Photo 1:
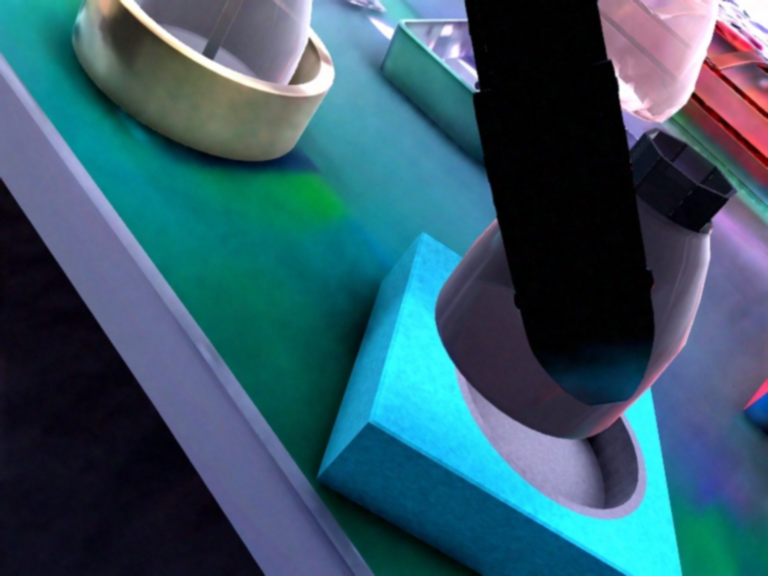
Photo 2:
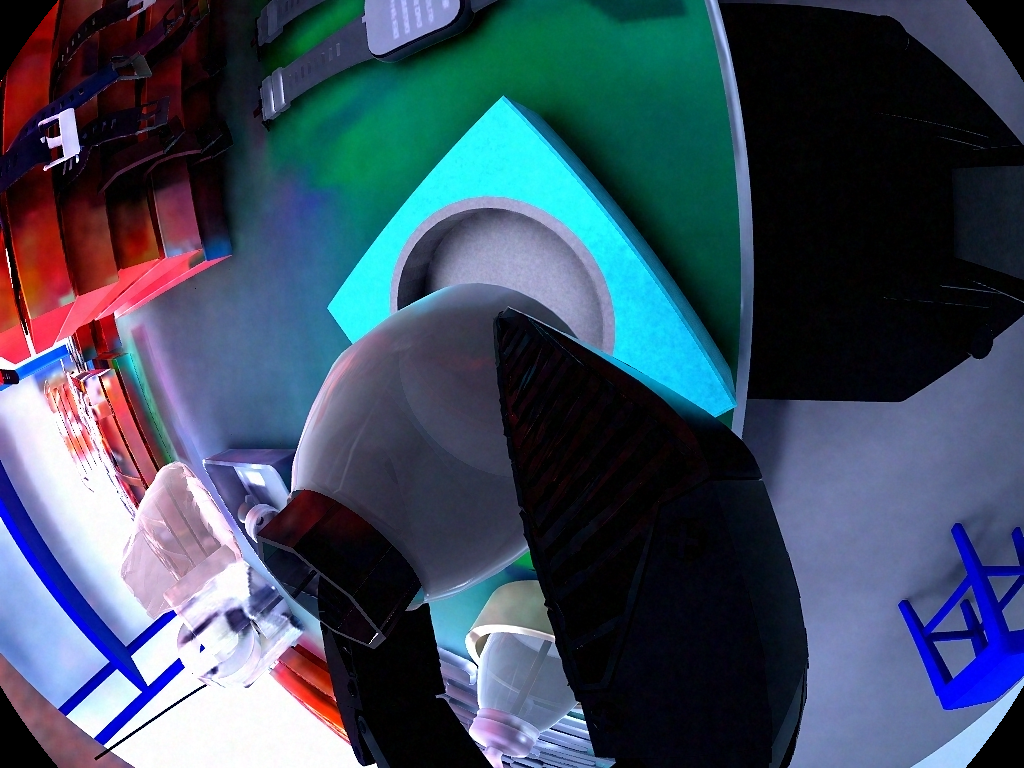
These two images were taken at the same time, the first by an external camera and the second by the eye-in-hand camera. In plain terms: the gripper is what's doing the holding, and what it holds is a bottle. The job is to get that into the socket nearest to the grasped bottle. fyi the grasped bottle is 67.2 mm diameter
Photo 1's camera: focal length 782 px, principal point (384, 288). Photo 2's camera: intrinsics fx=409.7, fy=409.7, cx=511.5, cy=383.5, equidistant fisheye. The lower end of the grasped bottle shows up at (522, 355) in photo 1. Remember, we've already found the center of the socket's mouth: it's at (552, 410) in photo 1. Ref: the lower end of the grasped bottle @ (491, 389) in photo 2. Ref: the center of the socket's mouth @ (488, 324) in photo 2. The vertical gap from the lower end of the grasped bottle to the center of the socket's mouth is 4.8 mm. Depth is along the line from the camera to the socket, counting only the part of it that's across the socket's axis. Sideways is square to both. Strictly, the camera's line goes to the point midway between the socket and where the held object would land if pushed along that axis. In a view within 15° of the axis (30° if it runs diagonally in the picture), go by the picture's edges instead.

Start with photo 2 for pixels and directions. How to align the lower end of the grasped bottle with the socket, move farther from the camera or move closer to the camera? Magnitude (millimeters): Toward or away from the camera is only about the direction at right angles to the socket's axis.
Closer, 10 mm
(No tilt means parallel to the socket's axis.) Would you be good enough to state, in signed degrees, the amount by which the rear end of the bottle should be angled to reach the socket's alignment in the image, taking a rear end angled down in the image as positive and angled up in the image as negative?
-4°
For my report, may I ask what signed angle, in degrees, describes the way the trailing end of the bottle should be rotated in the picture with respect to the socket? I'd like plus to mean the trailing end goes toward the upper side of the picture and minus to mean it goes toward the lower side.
+4°
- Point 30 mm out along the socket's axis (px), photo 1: (618, 351)
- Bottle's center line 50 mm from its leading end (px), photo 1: (621, 242)
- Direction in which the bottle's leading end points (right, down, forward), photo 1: [-0.46, 0.69, 0.55]
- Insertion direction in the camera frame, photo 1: [-0.52, 0.66, 0.54]
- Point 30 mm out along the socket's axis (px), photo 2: (432, 359)
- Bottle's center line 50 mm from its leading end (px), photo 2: (400, 496)
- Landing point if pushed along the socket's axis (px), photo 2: (498, 383)
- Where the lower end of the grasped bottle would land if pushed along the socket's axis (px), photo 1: (513, 364)
